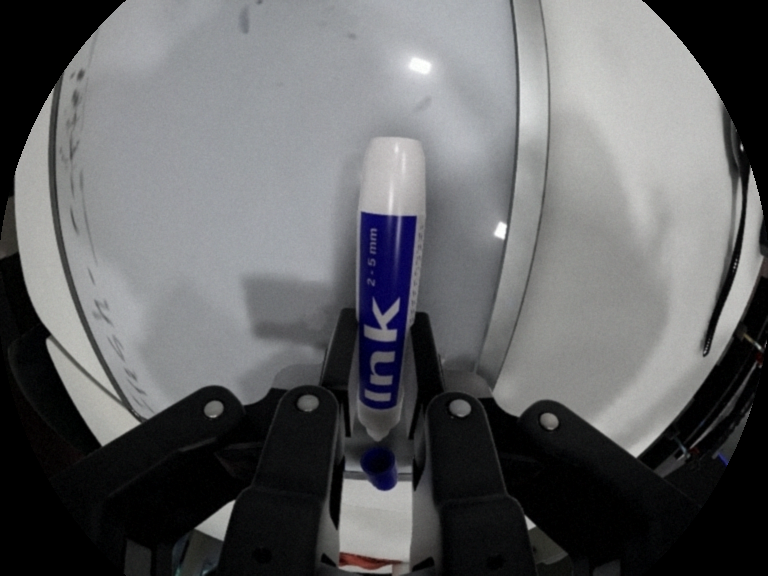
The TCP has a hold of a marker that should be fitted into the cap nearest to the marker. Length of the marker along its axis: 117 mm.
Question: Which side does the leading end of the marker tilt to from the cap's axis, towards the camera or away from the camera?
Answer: away

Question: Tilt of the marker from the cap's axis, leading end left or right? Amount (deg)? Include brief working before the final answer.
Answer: Leading end at [377, 437]
50 mm back along its center line: [383, 357]
If it were straight, that would be at [353, 356]
The difference has a component of 27.8 px right
At about 2.92 px/mm, that's 27.8 / 2.92 = 9.5 mm
Its back end leans asin(9.5 / 50) = 11° that way, so its leading end points left
=> left, 11 degrees
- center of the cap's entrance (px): [377, 460]
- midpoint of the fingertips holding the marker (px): [383, 335]
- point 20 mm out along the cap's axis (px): [370, 440]
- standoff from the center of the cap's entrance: 21.4 mm
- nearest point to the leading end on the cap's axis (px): [369, 439]
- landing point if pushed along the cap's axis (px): [384, 459]
